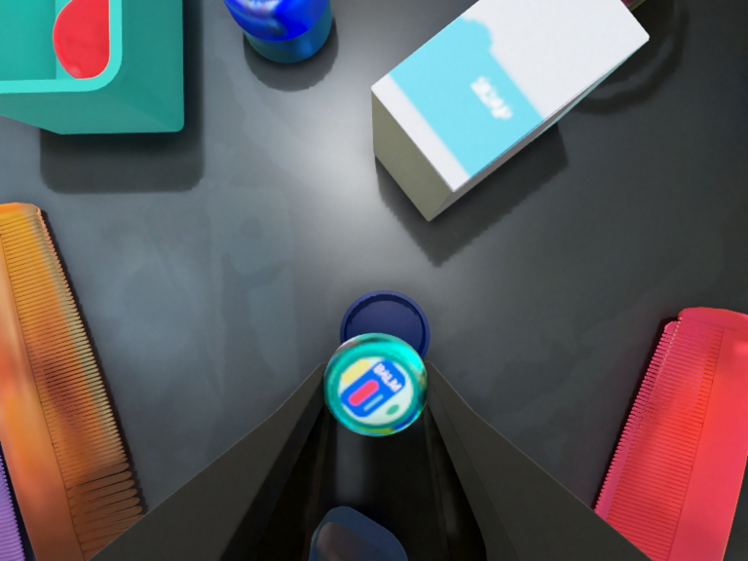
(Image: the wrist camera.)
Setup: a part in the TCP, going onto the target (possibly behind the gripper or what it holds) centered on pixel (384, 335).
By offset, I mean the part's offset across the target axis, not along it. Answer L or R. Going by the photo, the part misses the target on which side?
L
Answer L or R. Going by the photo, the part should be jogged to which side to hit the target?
R
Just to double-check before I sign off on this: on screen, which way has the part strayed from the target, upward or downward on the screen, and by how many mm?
Downward, 15.1 mm
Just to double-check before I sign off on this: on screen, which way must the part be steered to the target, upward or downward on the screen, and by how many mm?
Upward, 15.1 mm
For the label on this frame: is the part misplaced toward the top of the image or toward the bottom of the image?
Bottom
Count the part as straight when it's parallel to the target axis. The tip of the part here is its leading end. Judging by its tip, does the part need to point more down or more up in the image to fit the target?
down
